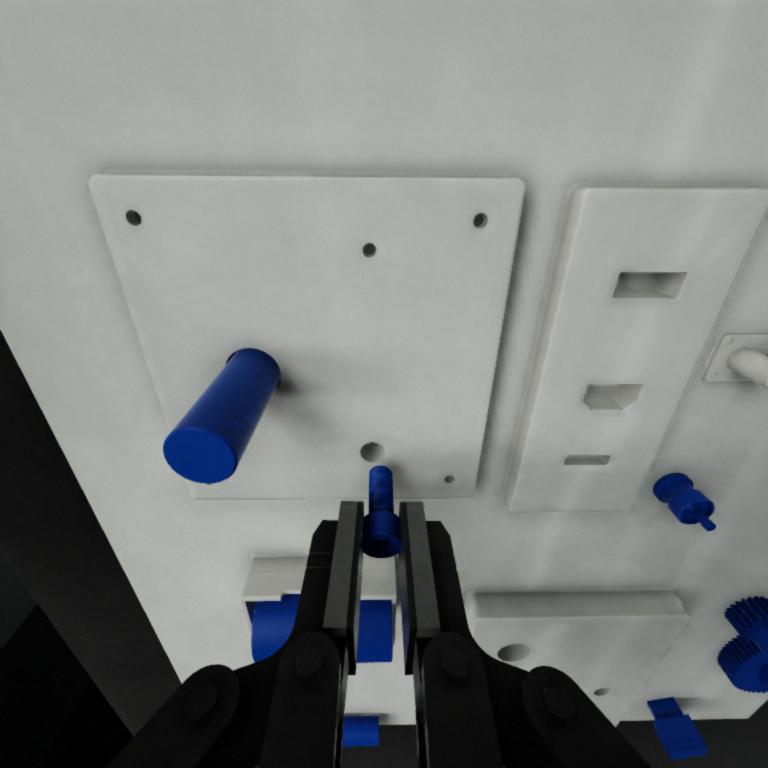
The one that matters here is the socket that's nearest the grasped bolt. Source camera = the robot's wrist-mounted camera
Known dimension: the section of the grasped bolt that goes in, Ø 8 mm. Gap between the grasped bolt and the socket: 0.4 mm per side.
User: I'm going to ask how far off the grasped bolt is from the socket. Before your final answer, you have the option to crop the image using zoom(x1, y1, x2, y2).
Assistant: zoom(290, 390, 450, 550)
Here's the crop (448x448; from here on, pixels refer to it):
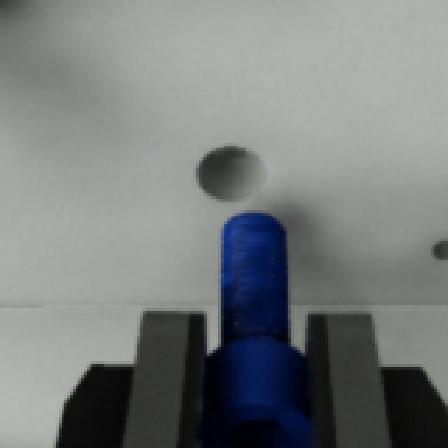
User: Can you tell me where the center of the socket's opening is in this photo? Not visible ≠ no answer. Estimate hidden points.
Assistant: (232, 175)
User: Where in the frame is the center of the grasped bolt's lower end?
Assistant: (254, 232)
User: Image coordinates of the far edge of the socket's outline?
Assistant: (232, 202)
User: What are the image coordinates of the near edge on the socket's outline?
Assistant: (231, 147)
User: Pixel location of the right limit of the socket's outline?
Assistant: (266, 175)
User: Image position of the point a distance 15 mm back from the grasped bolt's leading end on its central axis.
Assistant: (255, 332)
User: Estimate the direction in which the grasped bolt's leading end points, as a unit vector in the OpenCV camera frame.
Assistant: [-0.02, -0.57, 0.82]
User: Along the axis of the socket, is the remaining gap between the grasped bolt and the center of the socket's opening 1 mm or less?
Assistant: no
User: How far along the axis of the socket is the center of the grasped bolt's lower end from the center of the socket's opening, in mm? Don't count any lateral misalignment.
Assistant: 5.7 mm
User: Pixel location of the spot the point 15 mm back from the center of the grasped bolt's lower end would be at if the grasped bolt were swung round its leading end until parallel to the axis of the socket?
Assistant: (255, 323)
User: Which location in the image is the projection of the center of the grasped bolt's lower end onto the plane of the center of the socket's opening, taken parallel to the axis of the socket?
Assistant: (253, 202)
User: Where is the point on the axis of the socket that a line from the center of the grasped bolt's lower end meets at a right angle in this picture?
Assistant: (231, 204)
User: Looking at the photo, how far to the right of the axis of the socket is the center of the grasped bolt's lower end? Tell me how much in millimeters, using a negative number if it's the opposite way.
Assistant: 2.8
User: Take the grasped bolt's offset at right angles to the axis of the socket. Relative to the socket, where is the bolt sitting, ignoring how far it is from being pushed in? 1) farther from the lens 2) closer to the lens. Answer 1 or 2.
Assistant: 1
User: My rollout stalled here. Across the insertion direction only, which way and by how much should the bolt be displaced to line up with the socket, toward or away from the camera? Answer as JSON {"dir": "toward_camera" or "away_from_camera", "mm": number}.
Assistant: {"dir": "toward_camera", "mm": 4.5}
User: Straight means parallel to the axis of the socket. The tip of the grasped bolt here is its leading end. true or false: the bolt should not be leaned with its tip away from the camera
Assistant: false
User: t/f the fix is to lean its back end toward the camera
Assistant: true
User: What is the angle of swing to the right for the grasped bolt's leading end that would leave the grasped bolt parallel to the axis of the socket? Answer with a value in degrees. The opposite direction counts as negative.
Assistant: 0
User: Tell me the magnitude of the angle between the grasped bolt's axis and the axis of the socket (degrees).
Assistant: 6
